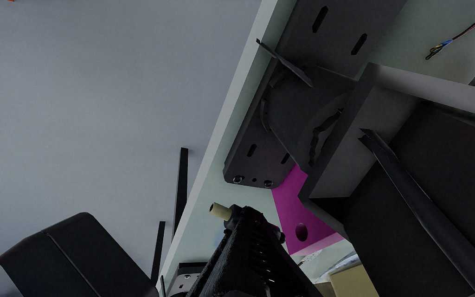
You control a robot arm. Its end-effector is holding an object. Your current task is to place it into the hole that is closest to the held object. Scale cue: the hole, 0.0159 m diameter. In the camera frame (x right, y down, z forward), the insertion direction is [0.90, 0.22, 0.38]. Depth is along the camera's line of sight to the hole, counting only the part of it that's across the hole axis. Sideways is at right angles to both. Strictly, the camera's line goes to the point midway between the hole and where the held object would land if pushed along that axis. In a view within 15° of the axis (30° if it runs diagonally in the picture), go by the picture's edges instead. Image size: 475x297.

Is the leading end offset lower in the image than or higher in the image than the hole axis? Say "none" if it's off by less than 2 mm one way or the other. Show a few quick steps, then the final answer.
Leading end at [282, 238], hole at [301, 232]
Gap along the axis ≈ 28.4 mm
Pushed straight in, it lands at [308, 239]
Its miss has a component of 7.5 px down in the image
Scale that way ≈ 1.21 px/mm
Offset = 7.5 / 1.21 = 6.2 mm
Answer: Lower

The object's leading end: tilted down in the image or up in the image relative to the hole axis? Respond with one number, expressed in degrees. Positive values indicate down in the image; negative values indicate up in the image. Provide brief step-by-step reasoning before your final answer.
Leading end at [282, 238]
50 mm back along its center line: [231, 216]
If it were straight, that would be at [227, 237]
The difference has a component of 20.6 px up in the image
At about 1.46 px/mm, that's 20.6 / 1.46 = 14.1 mm
Its back end leans asin(14.1 / 50) = 16° that way, so its leading end points down in the image
Answer: 16

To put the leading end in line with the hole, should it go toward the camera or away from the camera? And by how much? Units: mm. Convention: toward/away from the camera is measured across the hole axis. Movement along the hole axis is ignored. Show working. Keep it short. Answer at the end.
Leading end at [282, 238], hole at [301, 232]
Gap along the axis ≈ 28.4 mm
Pushed straight in, it lands at [308, 239]
Its miss has a component of 6.1 px toward the camera
Scale that way ≈ 0.81 px/mm
Offset = 6.1 / 0.81 = 7.5 mm
Answer: 7.5 mm away
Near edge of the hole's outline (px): [307, 232]
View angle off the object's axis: 52°
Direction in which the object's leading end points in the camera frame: [0.84, 0.47, 0.26]
